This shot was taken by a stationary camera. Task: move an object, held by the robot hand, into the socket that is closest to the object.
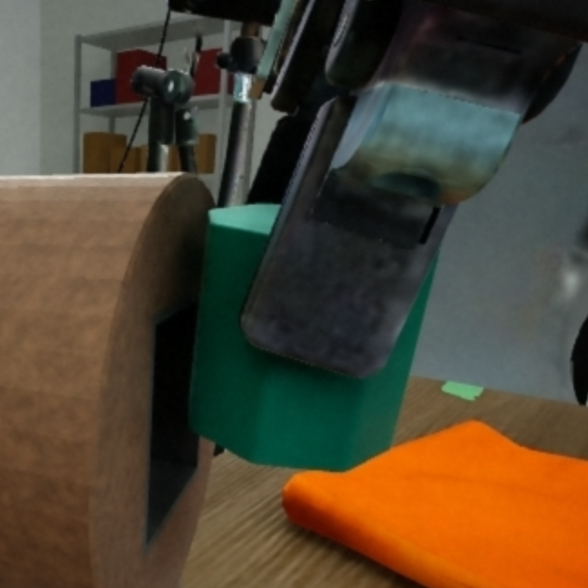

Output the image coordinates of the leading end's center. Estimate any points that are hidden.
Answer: x=198, y=320

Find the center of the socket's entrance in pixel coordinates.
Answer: x=179, y=409

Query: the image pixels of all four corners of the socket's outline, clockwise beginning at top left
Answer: x=155, y=325, x=208, y=293, x=196, y=468, x=146, y=546

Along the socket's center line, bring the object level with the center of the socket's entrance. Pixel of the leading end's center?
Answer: x=178, y=318

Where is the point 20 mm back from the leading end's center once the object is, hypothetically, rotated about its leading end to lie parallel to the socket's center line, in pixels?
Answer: x=307, y=329

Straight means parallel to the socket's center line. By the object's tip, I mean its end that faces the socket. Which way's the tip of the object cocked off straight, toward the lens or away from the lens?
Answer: Toward

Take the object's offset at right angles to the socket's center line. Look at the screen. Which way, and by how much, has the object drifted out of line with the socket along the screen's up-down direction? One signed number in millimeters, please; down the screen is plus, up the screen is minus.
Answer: -18.7 mm

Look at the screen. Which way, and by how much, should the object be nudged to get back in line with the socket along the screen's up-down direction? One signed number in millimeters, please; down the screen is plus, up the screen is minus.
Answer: +18.7 mm

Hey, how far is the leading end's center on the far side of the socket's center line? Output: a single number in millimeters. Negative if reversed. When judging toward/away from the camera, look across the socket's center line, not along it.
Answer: -10.7

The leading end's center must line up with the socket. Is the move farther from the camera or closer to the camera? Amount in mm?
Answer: 10.7 mm farther

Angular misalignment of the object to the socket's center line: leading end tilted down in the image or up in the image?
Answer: down

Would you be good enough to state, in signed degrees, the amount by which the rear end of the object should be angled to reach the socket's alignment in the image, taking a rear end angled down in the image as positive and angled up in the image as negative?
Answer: +2°

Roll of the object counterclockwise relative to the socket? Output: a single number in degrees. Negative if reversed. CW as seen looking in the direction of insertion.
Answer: 7
